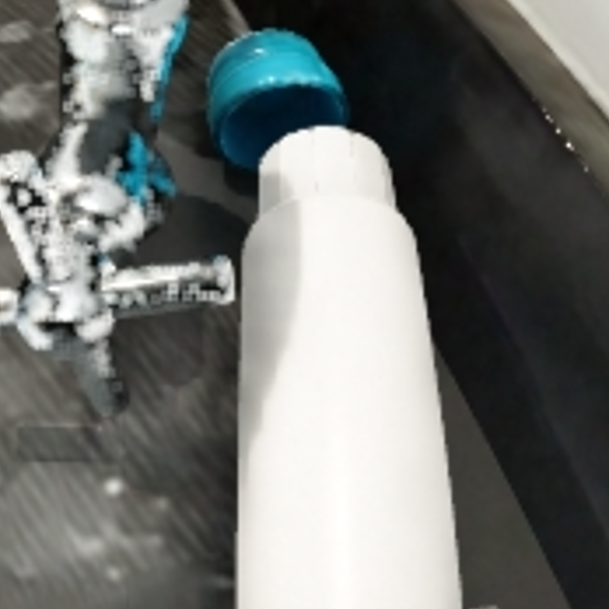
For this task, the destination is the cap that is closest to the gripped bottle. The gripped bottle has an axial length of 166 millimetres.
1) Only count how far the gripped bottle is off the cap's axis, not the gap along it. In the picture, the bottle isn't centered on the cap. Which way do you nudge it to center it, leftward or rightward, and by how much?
Leftward, 6.5 mm
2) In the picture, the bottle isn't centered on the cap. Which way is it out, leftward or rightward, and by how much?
Rightward, 6.5 mm
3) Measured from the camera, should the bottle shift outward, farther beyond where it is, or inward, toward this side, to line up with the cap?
Outward
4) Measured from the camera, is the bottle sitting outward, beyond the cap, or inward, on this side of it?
Inward
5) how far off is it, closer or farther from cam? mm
closer, 2.9 mm
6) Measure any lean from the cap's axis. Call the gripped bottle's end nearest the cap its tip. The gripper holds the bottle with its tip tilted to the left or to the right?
The tip is tilted to the right.
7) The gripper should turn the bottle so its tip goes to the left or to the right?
So the tip goes to the left.
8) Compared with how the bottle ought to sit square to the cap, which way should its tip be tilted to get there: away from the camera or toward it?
Toward it
